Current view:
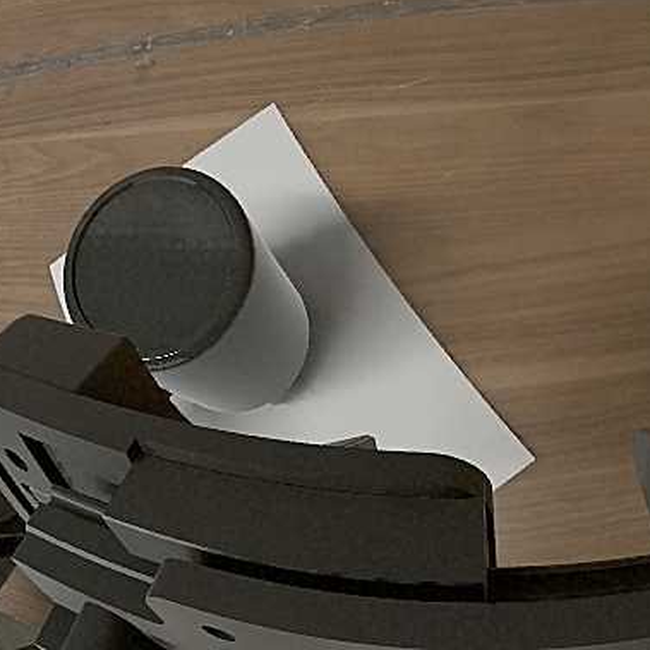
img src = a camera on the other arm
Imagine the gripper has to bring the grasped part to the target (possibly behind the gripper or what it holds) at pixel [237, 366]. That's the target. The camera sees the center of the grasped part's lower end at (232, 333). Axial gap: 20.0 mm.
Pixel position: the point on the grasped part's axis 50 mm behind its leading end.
(197, 303)

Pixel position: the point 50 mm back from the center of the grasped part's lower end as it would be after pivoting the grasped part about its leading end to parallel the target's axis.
(186, 318)

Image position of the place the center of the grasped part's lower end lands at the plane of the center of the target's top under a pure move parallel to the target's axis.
(246, 337)

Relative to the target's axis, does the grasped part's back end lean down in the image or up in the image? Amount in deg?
Up, 10 degrees

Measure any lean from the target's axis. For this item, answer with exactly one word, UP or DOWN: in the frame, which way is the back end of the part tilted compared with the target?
UP

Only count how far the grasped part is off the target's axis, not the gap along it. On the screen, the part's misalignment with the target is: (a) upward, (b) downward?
(a) upward

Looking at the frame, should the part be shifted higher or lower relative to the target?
Lower

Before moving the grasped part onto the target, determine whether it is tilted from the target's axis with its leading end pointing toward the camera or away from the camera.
Away

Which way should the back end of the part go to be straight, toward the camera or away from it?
Away from the camera, by 4°.
